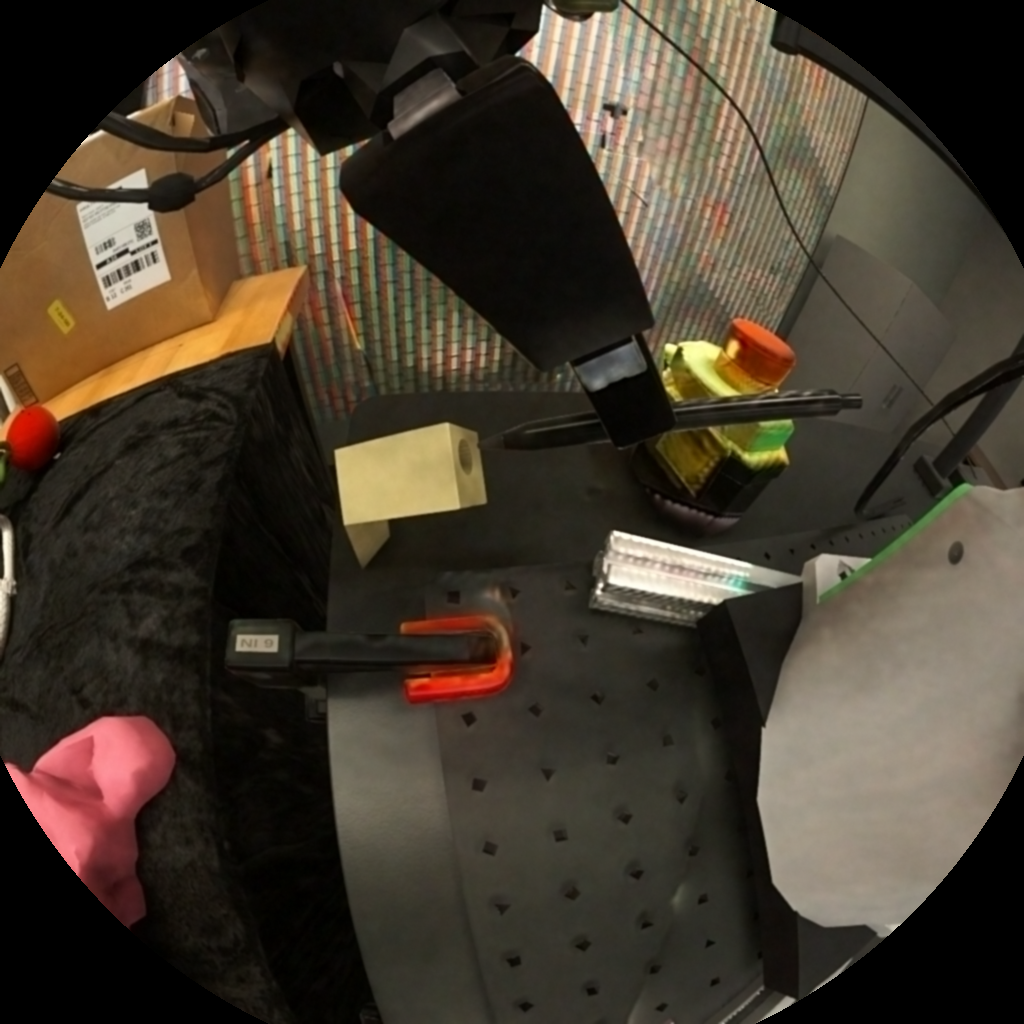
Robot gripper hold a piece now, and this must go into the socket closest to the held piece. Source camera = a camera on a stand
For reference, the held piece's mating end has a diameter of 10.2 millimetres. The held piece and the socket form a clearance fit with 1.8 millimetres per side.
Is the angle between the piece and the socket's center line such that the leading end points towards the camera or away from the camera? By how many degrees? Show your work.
If it were straight, the piece would be seen about 72° from end-on
It's seen about 71° from end-on
Its back end leans 72 - 71 = 1° towards the camera, so its leading end points away from the camera
So: 1 deg away
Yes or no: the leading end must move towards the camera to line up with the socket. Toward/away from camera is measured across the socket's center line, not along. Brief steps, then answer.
Leading end at (478, 445), socket at (465, 456)
Gap along the axis ≈ 7.1 mm
Pushed straight in, it lands at (459, 449)
Its miss has a component of 4.8 px towards the camera
Scale that way ≈ 0.96 px/mm
Offset = 4.8 / 0.96 = 5.0 mm
So: no
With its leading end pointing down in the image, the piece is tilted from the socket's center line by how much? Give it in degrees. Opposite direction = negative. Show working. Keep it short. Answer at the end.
Leading end at (478, 445)
50 mm back along its center line: (621, 423)
If it were straight, that would be at (621, 422)
The difference has a component of 0.4 px down in the image
At about 3.01 px/mm, that's 0.4 / 3.01 = 0.1 mm
Its back end leans asin(0.1 / 50) = 0° that way
So: 0
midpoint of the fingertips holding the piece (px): (643, 421)
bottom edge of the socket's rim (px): (468, 475)
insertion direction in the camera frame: [-0.96, 0.12, 0.25]
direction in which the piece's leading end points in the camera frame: [-0.96, 0.12, 0.26]
